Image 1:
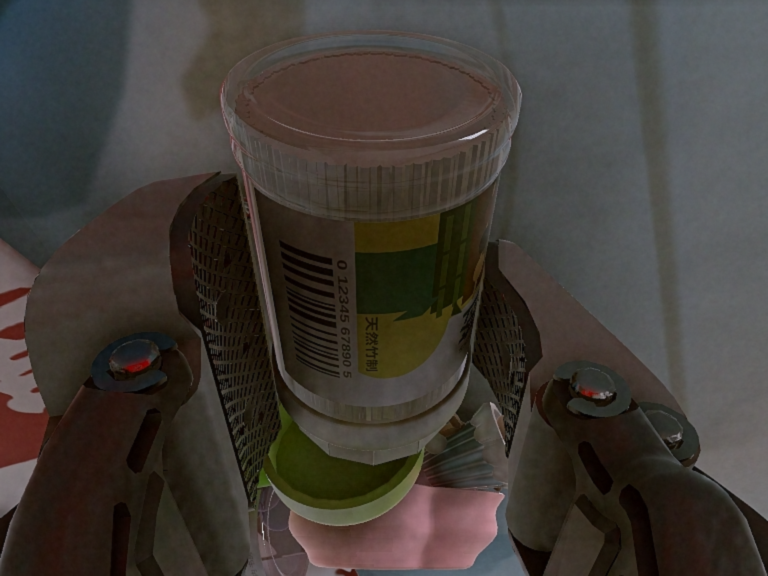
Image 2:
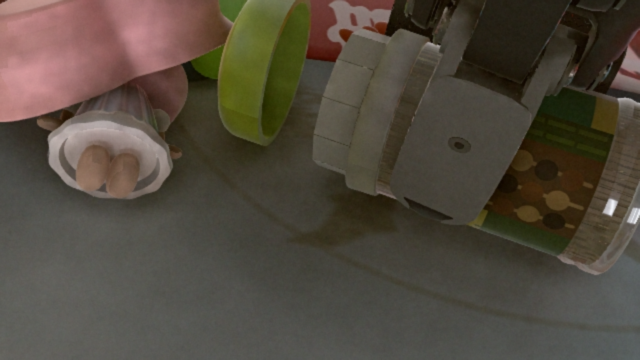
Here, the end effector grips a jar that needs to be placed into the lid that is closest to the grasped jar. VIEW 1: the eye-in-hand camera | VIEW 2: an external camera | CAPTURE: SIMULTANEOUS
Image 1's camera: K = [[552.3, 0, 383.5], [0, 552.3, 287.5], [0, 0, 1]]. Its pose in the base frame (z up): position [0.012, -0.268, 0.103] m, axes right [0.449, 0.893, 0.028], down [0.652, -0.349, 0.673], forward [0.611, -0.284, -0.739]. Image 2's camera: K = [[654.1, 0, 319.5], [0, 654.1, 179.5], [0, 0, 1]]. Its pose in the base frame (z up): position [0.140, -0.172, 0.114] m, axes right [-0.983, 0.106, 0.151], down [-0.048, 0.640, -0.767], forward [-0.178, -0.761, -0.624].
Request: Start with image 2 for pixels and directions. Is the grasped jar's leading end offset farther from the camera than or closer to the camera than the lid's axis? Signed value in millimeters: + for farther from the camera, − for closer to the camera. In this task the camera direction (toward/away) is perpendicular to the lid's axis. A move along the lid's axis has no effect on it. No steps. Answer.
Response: -9.2
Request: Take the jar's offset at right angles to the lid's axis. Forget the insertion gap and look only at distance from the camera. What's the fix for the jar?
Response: Move it away from the camera.
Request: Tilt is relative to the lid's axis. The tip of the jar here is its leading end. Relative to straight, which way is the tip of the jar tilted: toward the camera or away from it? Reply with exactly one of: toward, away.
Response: away
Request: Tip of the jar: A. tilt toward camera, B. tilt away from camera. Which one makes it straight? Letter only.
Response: A
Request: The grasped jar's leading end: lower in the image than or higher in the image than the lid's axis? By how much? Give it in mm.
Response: lower, 2.8 mm
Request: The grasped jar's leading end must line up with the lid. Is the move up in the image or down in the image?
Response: up
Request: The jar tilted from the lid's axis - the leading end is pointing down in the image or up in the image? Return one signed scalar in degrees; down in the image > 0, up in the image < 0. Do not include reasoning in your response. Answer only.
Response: -2
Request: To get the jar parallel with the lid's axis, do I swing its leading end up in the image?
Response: no
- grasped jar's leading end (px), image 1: (371, 392)
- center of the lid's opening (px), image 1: (341, 428)
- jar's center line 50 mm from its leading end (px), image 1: (371, 216)
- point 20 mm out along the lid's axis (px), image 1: (331, 380)
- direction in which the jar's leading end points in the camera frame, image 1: [-0.01, 0.73, 0.68]
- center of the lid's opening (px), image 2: (286, 71)
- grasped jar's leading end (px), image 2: (339, 98)
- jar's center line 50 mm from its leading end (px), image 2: (528, 159)
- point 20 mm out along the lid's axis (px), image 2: (354, 91)
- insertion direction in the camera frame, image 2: [-0.95, -0.29, 0.13]
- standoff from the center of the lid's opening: 17.8 mm
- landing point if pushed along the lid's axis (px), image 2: (276, 79)
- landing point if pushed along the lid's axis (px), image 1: (377, 434)
